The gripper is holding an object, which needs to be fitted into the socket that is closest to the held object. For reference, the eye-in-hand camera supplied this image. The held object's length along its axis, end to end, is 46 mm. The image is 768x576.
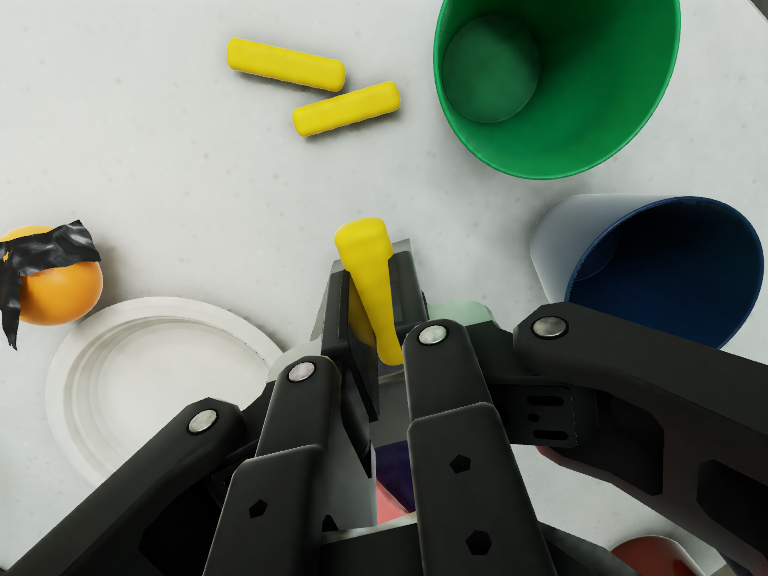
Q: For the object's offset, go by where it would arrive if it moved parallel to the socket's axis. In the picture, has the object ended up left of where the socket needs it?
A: No
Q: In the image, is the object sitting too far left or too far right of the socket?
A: Right
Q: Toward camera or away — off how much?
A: 3.4 mm toward the camera.
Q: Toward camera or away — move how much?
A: 3.4 mm away from the camera.
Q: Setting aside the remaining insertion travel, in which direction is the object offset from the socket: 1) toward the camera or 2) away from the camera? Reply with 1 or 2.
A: 1
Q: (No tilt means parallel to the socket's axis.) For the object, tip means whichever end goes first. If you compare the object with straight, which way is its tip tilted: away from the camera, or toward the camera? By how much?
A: Away from the camera, 8 degrees
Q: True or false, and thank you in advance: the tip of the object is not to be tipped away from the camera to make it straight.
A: True
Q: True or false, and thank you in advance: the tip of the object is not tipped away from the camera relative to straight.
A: False
